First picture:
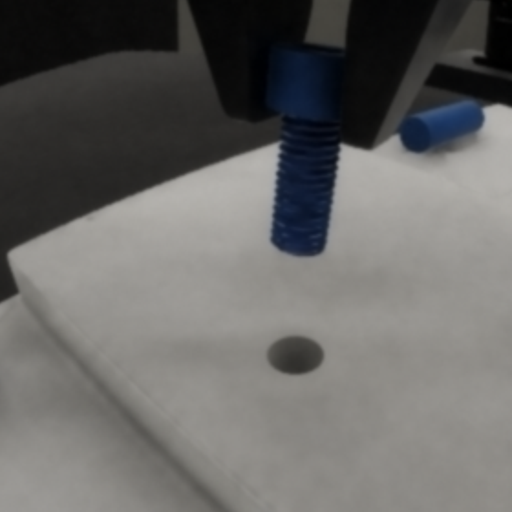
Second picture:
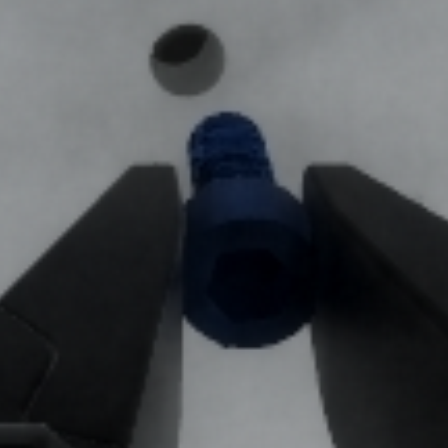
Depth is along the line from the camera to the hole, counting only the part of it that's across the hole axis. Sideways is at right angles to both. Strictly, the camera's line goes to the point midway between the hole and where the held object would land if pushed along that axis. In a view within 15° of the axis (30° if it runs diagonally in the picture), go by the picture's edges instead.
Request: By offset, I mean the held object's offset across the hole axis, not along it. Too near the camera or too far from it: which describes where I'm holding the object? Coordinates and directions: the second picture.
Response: Too far from it.
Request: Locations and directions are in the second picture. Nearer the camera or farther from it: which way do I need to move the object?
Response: Nearer the camera.
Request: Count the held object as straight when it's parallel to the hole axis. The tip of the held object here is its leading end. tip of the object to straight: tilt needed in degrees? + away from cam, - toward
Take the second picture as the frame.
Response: +2.4°
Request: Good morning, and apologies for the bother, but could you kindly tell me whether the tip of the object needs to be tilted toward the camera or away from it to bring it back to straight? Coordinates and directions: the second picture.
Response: Away
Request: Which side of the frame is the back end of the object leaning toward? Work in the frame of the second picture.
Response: Left
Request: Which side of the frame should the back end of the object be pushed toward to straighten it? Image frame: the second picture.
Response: Right
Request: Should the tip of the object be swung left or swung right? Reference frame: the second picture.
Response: It should be swung left.
